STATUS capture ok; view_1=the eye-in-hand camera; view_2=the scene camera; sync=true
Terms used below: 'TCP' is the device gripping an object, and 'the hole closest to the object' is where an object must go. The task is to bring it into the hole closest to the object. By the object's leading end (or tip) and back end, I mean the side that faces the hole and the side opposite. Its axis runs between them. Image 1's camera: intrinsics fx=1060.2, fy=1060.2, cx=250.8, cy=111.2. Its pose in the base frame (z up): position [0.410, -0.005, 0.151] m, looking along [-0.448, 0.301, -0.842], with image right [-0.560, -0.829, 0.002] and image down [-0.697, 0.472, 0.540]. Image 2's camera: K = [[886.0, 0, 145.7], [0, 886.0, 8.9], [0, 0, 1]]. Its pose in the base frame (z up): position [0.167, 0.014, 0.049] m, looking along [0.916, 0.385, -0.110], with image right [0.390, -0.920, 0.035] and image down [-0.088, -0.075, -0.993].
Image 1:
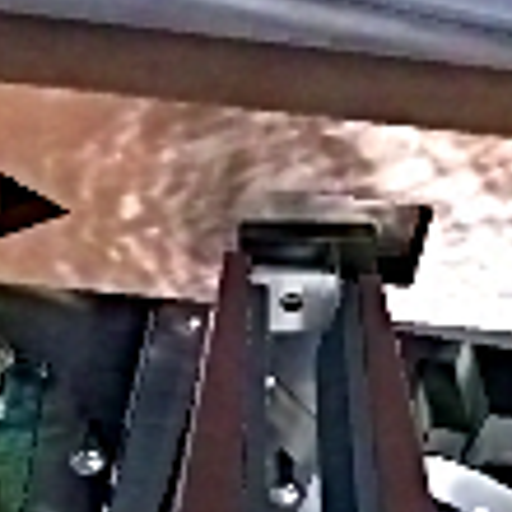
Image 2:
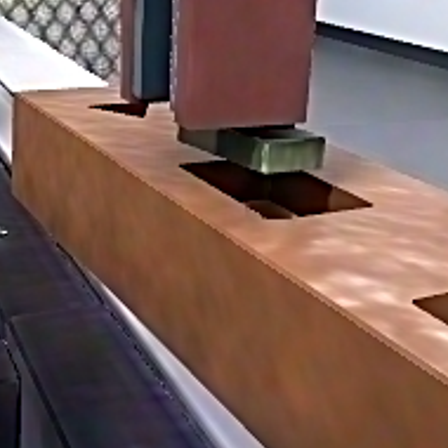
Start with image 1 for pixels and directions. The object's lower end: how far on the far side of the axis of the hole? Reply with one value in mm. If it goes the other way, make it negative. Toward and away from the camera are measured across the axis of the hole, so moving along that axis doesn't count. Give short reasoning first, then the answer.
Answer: Image 1: leading end at [306, 251], hole at [341, 240]
Image 2: leading end at [247, 153], hole at [270, 184]
Let g be the gap along the axis, d the offset away from image 1's camera, and s the offset to the right in image 1
s ≈ -6.3 mm
In image 1 it looks 1.3 mm out along the axis: 0.64 g + 0.77 d + 0.02 s = 1.3
In image 2 it looks 4.7 mm out along the axis: 0.96 g - 0.22 d - 0.2 s = 4.7
Solving: g = 3.4 mm, d = -0.9 mm
Answer: -0.9
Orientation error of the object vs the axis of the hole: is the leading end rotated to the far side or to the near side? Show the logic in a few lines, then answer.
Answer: If it were straight, the object would be seen about 40° from end-on
It's seen about 37° from end-on
Its back end leans 40 - 37 = 3° to the near side, so its leading end points to the far side
Answer: Far side
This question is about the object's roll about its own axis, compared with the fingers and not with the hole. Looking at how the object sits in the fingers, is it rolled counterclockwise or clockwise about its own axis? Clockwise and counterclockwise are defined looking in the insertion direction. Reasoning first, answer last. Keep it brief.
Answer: Across its leading end, its midline runs from [239, 251] to [374, 252]
Square in the fingers, that would run from [240, 241] to [372, 262]
So it's rolled about 11° counterclockwise
Answer: Counterclockwise
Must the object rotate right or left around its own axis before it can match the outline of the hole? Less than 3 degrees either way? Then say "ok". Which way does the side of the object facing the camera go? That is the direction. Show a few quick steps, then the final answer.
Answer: Across its leading end, its midline runs from [239, 251] to [374, 252]
Matched to the hole, that would run from [240, 244] to [372, 259]
So it's rolled about 7° left
Answer: Right
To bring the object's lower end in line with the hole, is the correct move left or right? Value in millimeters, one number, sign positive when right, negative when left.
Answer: 6.3
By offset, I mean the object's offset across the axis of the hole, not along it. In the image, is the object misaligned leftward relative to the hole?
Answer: Yes
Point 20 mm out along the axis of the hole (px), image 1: [351, 320]
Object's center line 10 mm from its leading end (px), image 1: [308, 288]
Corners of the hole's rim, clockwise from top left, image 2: [175, 164], [269, 155], [377, 206], [271, 221]
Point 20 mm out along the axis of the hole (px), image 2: [276, 60]
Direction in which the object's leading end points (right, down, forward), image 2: [-0.08, 0.99, 0.06]
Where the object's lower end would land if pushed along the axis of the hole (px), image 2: [246, 173]
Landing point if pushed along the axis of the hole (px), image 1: [305, 239]
